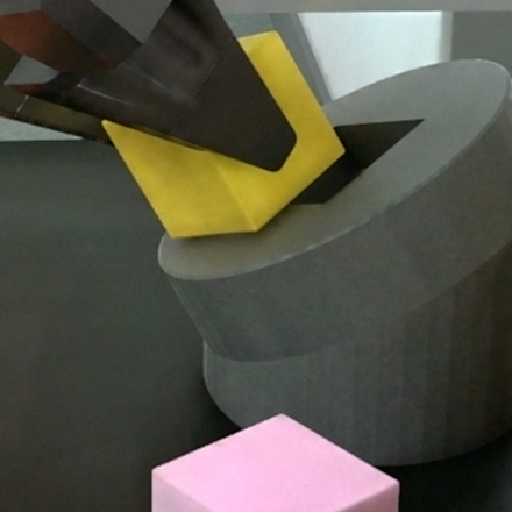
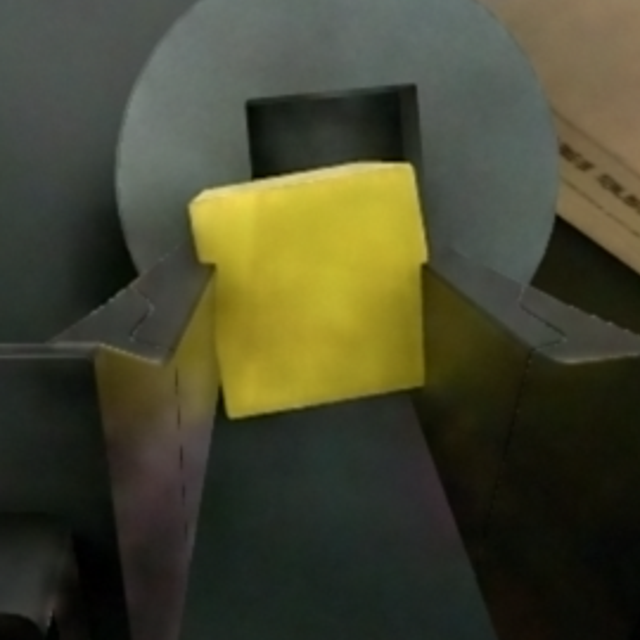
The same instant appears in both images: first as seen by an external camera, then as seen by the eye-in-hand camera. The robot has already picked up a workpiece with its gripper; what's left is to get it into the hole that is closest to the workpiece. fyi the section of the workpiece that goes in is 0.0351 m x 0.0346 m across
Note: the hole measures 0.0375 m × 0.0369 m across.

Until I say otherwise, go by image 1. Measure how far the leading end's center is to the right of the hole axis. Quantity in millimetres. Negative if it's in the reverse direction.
-19.3
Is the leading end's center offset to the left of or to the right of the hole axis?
Left
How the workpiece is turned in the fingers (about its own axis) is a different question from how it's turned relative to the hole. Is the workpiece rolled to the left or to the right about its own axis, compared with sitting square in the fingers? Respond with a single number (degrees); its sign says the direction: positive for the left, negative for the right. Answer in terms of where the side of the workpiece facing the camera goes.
-10
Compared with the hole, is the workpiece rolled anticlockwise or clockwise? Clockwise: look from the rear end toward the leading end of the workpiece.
Anticlockwise
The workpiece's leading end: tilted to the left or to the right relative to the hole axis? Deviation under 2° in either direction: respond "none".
none
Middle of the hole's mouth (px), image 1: (330,162)
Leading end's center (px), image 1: (258,197)
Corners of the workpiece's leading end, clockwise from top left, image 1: (172,242), (259,163), (347,151), (257,233)
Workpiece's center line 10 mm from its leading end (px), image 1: (238,163)
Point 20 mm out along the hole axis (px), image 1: (292,93)
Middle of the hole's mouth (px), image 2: (337,175)
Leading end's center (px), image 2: (295,254)
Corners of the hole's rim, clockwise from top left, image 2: (244,99), (416,82), (430,251), (260,268)
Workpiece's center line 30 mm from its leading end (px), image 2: (313,286)
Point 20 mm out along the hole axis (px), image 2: (357,177)
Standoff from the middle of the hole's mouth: 1.0 mm
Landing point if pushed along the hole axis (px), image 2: (295,254)
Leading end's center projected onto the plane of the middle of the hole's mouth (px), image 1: (260,200)
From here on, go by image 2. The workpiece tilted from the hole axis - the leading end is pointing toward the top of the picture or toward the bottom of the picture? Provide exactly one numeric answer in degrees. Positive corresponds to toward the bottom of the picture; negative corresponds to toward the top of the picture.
-1
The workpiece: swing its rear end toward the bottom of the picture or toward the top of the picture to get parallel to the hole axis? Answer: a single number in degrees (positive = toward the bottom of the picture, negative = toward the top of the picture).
-1
